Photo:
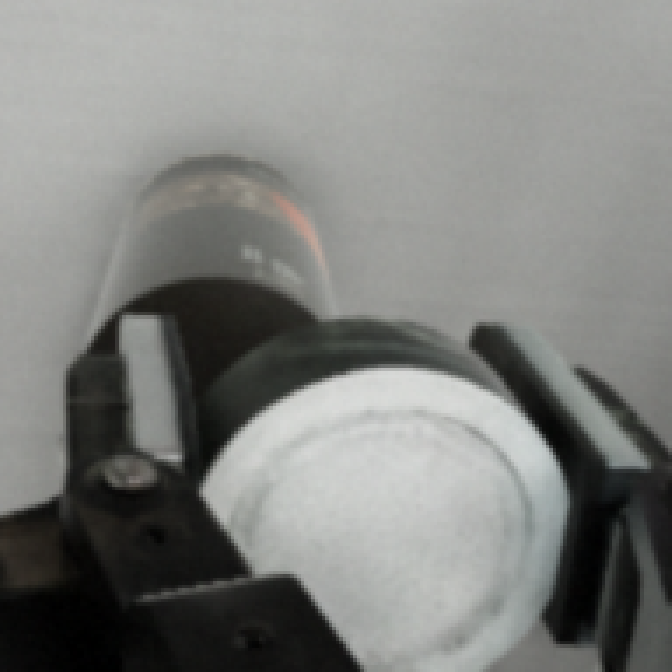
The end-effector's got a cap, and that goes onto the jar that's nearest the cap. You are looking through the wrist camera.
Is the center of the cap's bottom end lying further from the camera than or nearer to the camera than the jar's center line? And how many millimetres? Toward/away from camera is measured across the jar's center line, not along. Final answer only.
Nearer, 4.9 mm

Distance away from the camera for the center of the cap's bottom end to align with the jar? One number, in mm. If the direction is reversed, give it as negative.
4.9

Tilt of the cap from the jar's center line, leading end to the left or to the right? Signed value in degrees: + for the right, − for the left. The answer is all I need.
-7.7

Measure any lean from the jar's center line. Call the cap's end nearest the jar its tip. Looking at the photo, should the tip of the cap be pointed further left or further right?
It should be pointed further right.

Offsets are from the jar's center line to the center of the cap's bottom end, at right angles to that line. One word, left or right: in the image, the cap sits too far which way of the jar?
right

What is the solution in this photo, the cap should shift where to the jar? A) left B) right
A

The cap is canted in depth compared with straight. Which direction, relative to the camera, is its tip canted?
Toward the camera

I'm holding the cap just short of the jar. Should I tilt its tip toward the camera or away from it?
Away from the camera.

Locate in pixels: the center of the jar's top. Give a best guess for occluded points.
(214, 415)

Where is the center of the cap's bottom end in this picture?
(349, 480)

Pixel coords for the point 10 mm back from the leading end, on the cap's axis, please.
(372, 531)

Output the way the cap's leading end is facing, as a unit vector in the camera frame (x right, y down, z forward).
[-0.04, -0.32, 0.95]

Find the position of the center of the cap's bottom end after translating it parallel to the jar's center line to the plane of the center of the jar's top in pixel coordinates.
(327, 374)
